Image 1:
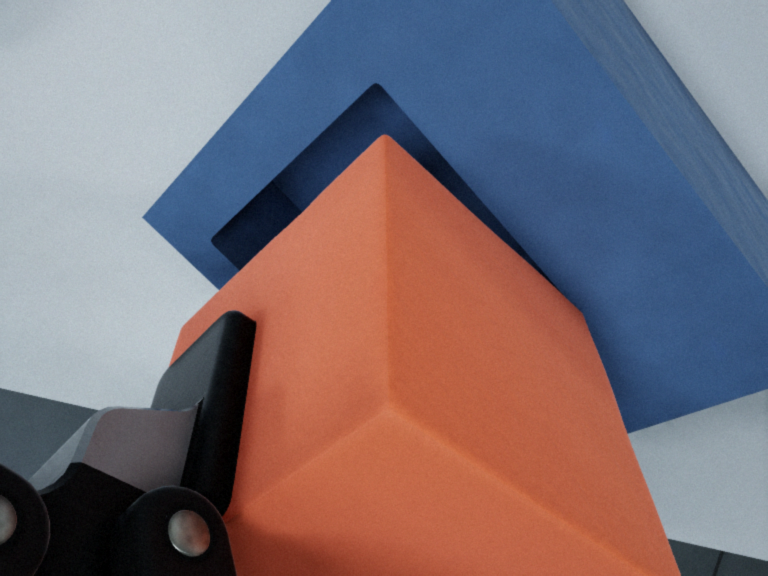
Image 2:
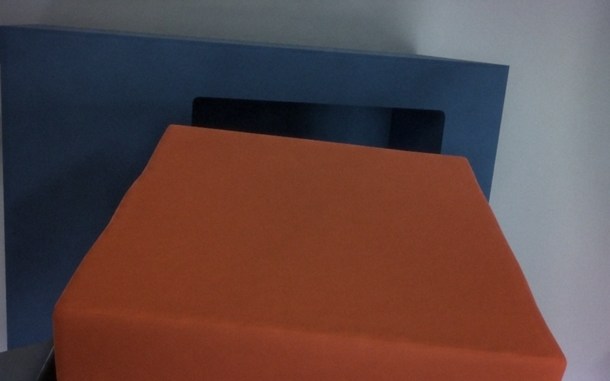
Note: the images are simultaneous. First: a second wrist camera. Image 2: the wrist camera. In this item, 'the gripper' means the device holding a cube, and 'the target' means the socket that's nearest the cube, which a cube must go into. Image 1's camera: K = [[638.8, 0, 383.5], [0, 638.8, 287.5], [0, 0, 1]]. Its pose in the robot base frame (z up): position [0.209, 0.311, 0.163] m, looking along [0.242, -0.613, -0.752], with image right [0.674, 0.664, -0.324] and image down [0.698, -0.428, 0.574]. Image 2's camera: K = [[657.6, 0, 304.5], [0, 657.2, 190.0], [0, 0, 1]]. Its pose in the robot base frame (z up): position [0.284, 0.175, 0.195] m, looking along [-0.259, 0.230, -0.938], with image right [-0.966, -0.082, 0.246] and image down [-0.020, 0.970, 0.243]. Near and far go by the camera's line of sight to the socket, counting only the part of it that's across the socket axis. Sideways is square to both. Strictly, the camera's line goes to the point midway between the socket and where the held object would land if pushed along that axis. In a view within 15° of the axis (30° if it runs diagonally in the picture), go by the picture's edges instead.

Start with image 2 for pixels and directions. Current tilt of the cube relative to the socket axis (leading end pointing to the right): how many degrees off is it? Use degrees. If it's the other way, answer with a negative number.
+16

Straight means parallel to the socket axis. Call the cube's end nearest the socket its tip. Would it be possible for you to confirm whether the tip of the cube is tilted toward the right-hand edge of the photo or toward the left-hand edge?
It is tilted toward the right-hand edge.

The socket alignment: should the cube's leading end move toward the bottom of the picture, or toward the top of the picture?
up

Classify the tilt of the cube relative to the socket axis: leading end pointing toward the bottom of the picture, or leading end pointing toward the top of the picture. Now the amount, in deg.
12° up

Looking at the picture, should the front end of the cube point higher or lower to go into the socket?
lower

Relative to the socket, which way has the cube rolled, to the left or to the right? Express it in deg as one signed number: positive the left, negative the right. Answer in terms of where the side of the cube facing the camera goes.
0

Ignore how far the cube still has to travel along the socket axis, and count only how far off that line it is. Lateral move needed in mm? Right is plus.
6 mm

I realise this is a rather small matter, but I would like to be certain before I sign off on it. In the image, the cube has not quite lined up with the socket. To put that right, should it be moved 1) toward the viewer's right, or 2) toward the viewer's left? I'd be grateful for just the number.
1
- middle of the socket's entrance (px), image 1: (374,269)
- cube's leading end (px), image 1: (382,319)
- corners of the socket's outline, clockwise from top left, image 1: (208,240), (376,80), (570,303), (373,399)
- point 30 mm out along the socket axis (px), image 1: (322,354)
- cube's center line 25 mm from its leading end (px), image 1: (384,409)
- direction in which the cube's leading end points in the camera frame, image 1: [-0.02, -0.62, 0.79]
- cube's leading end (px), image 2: (302,270)
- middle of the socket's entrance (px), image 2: (314,236)
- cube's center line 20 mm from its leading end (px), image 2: (299,328)
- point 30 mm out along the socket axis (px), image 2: (353,283)
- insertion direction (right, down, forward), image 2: [-0.25, -0.24, 0.94]
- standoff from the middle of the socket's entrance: 14 mm
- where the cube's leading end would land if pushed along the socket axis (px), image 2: (288,249)
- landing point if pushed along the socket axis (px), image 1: (402,282)
